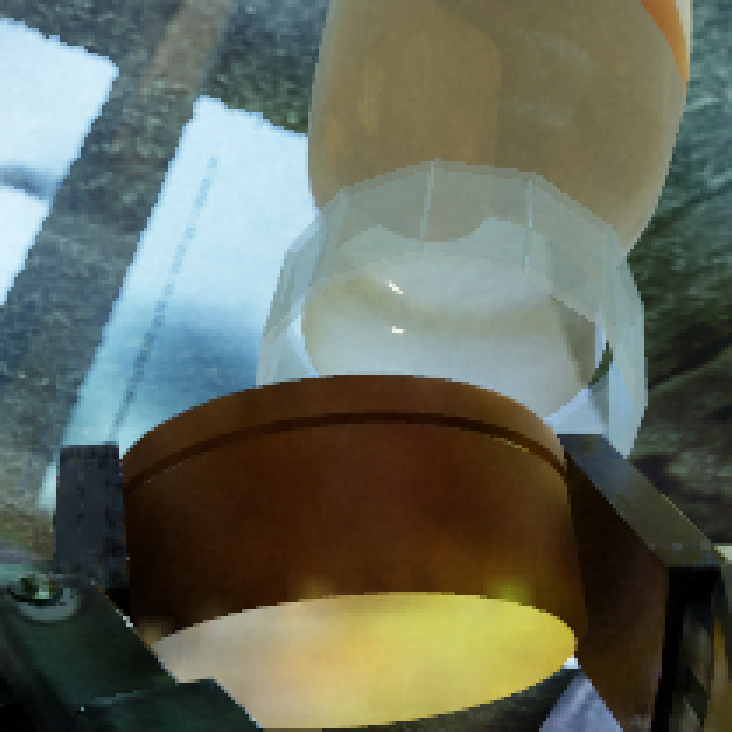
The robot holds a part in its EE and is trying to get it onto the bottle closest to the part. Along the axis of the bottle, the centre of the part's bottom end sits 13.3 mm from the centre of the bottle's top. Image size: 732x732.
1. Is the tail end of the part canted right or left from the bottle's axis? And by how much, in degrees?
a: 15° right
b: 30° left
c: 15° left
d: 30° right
a
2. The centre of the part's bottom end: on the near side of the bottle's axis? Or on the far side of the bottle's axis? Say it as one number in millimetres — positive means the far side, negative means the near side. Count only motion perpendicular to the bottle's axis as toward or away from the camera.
2.2
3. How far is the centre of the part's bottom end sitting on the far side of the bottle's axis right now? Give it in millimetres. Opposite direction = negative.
2.2
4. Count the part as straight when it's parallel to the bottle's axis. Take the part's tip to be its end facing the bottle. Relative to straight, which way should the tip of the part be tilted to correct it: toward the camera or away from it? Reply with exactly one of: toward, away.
away
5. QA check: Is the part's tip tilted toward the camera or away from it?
The tip is tilted 20° toward the camera.
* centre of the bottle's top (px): (440, 410)
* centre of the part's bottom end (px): (329, 480)
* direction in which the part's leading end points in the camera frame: [-0.03, -0.87, 0.49]
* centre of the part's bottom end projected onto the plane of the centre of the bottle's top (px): (344, 408)
